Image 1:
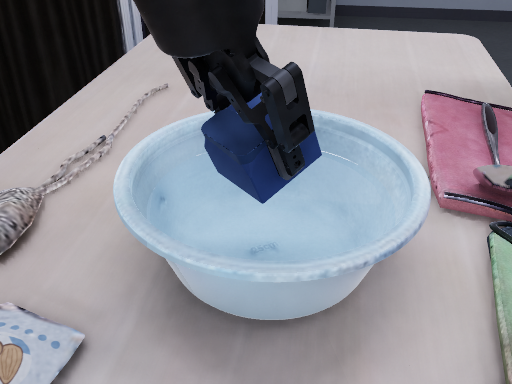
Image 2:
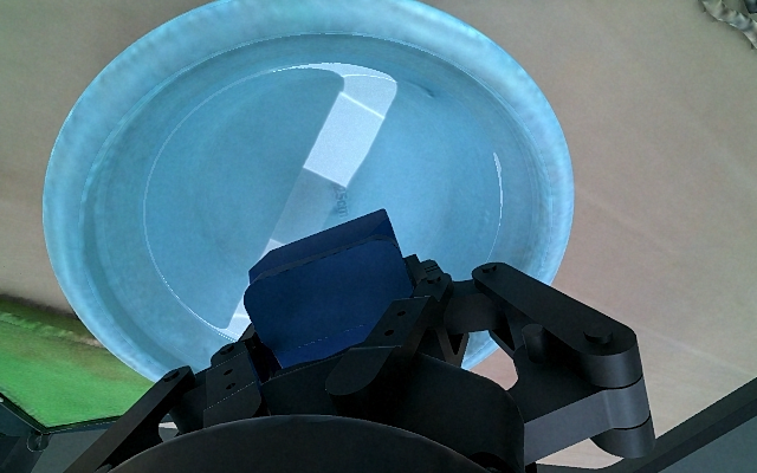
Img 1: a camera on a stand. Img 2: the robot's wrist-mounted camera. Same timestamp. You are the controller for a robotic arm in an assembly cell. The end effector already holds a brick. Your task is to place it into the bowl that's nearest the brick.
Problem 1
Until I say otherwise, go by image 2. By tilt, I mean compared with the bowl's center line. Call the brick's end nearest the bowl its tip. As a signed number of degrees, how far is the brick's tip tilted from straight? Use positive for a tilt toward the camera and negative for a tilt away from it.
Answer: -22°
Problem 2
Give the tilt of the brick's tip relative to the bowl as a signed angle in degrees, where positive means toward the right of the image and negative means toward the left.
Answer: +6°
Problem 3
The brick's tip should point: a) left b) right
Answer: a
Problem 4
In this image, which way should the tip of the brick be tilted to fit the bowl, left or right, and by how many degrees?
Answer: Left, 6 degrees
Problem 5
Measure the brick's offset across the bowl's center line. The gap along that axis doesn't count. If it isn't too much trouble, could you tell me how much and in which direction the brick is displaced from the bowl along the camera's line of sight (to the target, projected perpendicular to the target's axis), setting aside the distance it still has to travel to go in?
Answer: 2 mm toward the camera
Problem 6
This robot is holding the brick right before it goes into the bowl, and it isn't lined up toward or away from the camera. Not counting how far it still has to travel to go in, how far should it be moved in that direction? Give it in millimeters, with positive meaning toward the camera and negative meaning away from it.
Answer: -2 mm
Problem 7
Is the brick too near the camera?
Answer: Yes
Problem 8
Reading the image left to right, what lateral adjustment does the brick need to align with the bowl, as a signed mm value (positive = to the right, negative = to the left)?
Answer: -2 mm
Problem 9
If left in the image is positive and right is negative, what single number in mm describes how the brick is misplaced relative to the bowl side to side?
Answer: -2 mm
